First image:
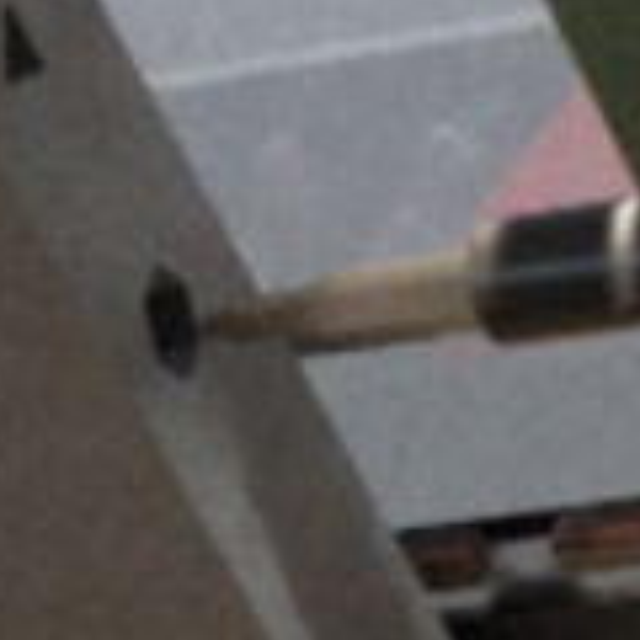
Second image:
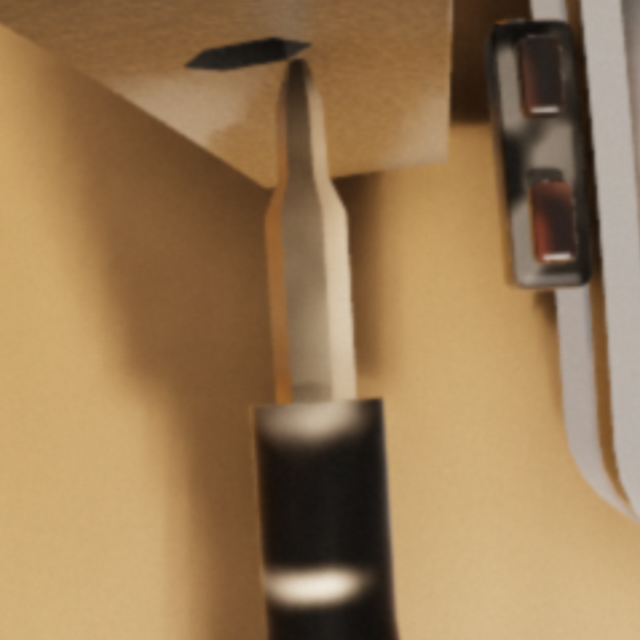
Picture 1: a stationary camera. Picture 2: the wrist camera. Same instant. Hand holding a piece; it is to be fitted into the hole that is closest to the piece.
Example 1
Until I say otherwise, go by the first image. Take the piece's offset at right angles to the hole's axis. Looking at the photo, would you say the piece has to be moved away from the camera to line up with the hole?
No
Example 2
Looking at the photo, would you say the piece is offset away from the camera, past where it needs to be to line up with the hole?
Yes
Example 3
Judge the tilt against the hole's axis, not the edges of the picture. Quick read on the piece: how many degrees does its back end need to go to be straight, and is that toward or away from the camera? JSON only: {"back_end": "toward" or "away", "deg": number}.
{"back_end": "away", "deg": 5.1}
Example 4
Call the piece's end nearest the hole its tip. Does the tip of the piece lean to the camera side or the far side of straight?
It leans to the far side, by 5.1°.
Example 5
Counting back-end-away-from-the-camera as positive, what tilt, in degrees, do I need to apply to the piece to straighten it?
5.1 degrees
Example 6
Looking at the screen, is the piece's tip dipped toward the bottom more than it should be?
No
